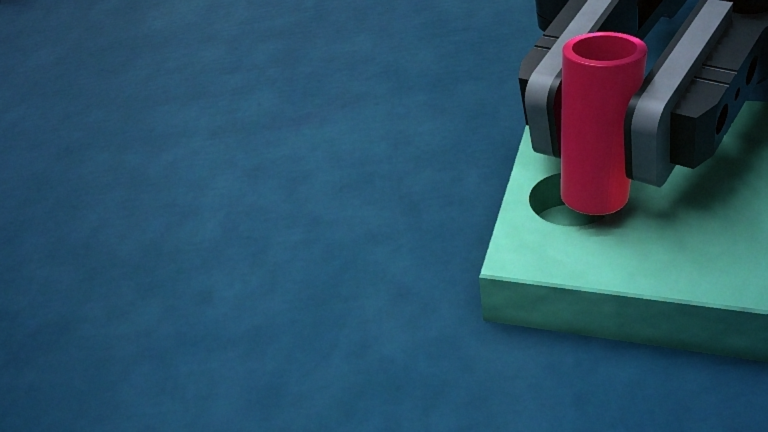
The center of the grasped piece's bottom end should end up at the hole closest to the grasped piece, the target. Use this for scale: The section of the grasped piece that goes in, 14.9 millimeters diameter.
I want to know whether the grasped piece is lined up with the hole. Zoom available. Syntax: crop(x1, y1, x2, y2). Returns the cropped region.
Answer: crop(430, 0, 720, 290)
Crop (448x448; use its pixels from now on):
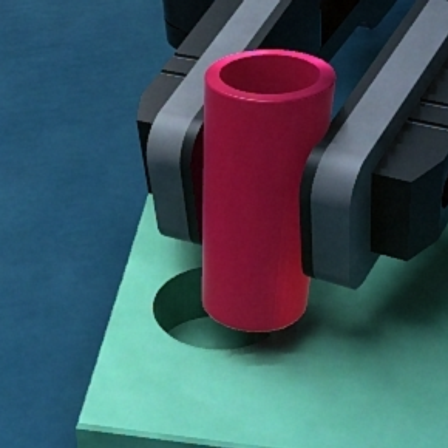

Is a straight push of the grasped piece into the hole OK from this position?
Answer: Not yet. Tilt the grasped piece's back end 6° closer to the camera, pivoting on its bottom. Shift the grasped piece 5.0 mm left and 4.9 mm farther from the camera. Then slide it straight in.

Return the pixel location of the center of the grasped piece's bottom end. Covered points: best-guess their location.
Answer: (253, 306)

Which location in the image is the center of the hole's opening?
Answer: (218, 306)

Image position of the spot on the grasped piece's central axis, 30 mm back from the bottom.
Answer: (266, 113)

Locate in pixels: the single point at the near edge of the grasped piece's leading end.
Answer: (253, 335)

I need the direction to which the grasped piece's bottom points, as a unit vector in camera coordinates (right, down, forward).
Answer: [0.10, 0.81, 0.57]

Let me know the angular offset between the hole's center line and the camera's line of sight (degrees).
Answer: 49°

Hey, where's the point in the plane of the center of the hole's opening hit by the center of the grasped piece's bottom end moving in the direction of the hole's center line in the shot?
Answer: (252, 328)
